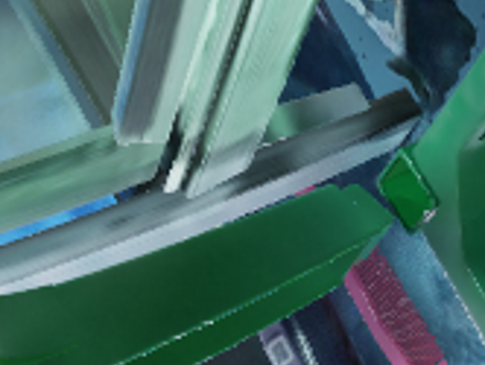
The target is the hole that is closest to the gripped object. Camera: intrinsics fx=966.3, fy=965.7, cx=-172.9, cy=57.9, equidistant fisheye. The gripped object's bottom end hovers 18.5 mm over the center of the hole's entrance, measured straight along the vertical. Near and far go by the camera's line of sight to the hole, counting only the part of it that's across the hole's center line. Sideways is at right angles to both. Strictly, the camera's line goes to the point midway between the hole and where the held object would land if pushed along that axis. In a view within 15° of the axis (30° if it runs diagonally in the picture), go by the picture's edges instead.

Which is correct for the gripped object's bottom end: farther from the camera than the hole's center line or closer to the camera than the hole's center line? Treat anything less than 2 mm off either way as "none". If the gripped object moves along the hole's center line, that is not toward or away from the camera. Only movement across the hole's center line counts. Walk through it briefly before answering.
Leading end at (361, 220), hole at (404, 193)
Gap along the axis ≈ 18.5 mm
Pushed straight in, it lands at (407, 198)
Its miss has a component of 0.6 px closer to the camera
Scale that way ≈ 1.88 px/mm
Offset = 0.6 / 1.88 = 0.3 mm
Final answer: none
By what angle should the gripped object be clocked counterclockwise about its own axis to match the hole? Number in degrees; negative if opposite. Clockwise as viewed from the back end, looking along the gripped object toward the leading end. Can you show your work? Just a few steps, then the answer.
Across its leading end, its midline runs from (342, 202) to (381, 239)
Matched to the hole, that would run from (345, 198) to (378, 243)
So it's rolled about 11° counterclockwise
Final answer: -11
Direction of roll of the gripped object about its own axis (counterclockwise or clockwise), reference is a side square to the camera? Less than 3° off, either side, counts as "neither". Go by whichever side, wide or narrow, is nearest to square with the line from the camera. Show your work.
Across its leading end, its midline runs from (342, 202) to (381, 239)
Square to the camera, that would run from (350, 194) to (373, 246)
So it's rolled about 25° counterclockwise
Final answer: counterclockwise
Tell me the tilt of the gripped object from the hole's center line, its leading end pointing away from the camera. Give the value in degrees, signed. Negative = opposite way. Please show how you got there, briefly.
If it were straight, the gripped object would be seen about 57° from end-on
It's seen about 27° from end-on
Its back end leans 57 - 27 = 30° closer to the camera, so its leading end points farther from the camera
Final answer: 30
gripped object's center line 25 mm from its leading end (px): (325, 238)
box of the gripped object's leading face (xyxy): [327, 180, 397, 260]
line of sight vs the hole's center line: 55°
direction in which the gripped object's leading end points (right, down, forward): [0.82, -0.07, 0.56]
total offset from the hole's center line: 1.7 mm
